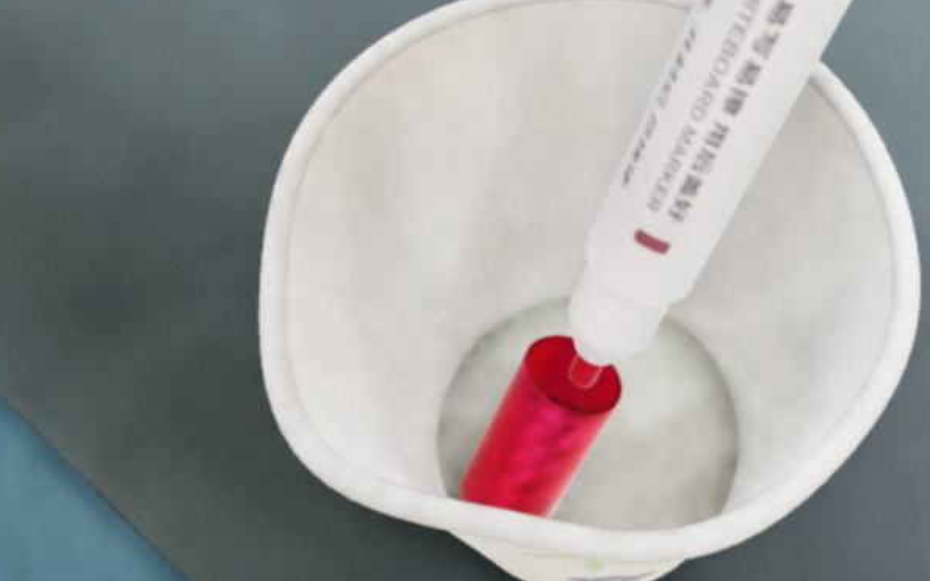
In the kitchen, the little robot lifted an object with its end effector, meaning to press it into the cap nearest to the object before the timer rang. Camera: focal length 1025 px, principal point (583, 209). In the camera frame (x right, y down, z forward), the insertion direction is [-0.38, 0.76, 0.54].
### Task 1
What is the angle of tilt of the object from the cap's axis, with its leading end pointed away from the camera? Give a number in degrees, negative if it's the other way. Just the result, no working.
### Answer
6
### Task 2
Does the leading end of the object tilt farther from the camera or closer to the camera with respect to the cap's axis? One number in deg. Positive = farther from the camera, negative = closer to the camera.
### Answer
6
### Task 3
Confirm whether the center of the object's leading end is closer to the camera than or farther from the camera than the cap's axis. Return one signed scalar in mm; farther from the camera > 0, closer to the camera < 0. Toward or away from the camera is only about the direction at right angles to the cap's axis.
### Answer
-6.0
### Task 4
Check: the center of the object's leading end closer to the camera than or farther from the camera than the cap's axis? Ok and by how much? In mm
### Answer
Closer, 6.0 mm
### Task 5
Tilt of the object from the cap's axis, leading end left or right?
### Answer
Right
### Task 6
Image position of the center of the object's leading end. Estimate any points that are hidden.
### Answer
(579, 380)
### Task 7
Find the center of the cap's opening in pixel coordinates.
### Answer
(574, 372)
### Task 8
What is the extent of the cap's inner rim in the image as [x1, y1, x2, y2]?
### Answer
[531, 339, 616, 408]
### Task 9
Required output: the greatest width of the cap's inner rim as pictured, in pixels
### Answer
91 px
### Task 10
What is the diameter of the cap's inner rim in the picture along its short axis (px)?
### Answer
60 px
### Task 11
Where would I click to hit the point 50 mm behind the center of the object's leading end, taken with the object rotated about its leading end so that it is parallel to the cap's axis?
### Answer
(741, 91)
